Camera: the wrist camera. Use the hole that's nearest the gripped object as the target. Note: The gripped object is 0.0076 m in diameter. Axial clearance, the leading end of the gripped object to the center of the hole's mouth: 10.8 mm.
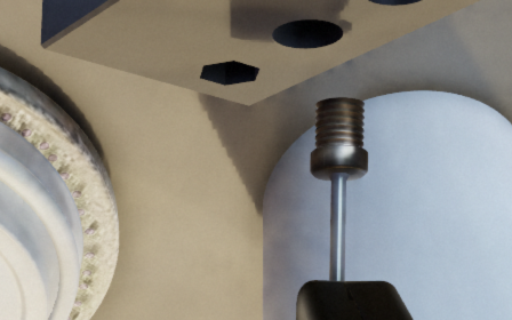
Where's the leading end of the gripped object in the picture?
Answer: [339, 105]

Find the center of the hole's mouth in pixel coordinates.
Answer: [307, 34]

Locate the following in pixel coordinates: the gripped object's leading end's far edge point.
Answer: [339, 112]

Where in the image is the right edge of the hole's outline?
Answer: [343, 33]

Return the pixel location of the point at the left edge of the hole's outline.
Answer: [272, 35]

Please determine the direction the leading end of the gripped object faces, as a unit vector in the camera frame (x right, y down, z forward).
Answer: [0.04, -0.99, 0.11]

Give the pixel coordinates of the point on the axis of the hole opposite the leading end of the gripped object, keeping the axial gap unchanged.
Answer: [306, 109]

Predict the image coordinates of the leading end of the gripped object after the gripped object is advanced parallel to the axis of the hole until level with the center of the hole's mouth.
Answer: [340, 28]

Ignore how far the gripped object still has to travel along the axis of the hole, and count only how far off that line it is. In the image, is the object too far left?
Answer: No

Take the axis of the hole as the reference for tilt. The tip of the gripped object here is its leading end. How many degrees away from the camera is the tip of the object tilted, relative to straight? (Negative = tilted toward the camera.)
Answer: -3°

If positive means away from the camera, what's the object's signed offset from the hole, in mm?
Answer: -2 mm

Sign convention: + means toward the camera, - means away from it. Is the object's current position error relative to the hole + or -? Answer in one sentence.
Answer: The error is +.

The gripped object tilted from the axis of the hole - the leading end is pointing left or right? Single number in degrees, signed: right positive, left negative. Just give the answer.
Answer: 1
